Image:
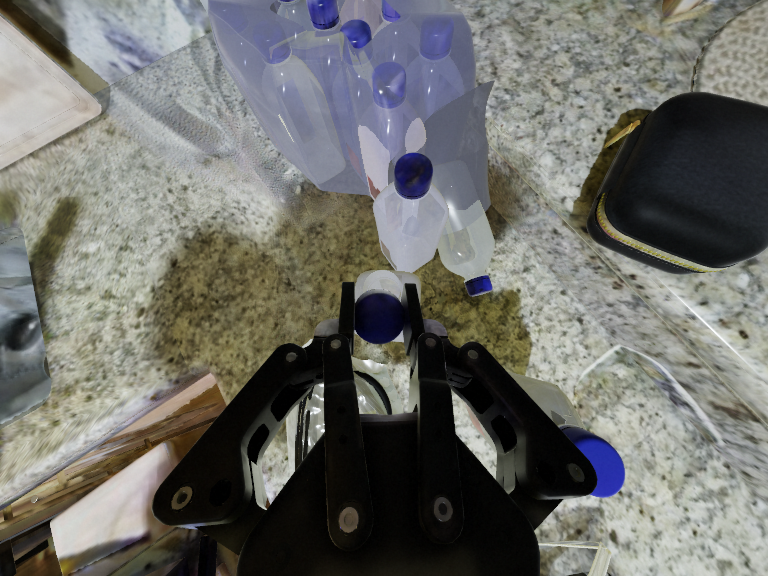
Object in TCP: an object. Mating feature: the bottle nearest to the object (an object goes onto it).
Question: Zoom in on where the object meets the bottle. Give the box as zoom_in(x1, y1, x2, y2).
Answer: zoom_in(310, 230, 470, 390)
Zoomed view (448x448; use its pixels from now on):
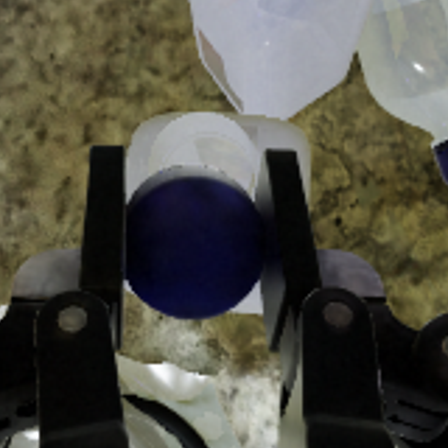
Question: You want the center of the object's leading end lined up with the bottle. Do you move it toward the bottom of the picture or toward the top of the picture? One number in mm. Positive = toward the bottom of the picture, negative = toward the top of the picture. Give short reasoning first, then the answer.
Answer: Leading end at (189, 229), bottle at (201, 162)
Gap along the axis ≈ 9.1 mm
Pushed straight on, it lands at (192, 235)
Its miss has a component of 72.4 px toward the bottom of the picture
Scale that way ≈ 4.07 px/mm
Offset = 72.4 / 4.07 = 17.8 mm
=> -17.8
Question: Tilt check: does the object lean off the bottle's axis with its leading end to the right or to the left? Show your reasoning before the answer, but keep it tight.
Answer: Leading end at (189, 229)
20 mm back along its center line: (194, 257)
If it were straight, that would be at (180, 216)
The difference has a component of 13.7 px to the right
At about 5.07 px/mm, that's 13.7 / 5.07 = 2.7 mm
Its top leans asin(2.7 / 20) = 8° that way, so its leading end points to the left
=> left
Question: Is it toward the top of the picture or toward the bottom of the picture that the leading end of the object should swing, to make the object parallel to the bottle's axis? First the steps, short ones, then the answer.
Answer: Leading end at (189, 229)
20 mm back along its center line: (194, 257)
If it were straight, that would be at (180, 216)
The difference has a component of 40.0 px toward the bottom of the picture
At about 5.08 px/mm, that's 40.0 / 5.08 = 7.9 mm
Its top leans asin(7.9 / 20) = 23° that way, so its leading end points toward the top of the picture
=> down
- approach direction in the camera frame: [0.06, 0.23, 0.97]
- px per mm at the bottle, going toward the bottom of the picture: 4.0
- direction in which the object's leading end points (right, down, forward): [-0.08, -0.17, 0.98]
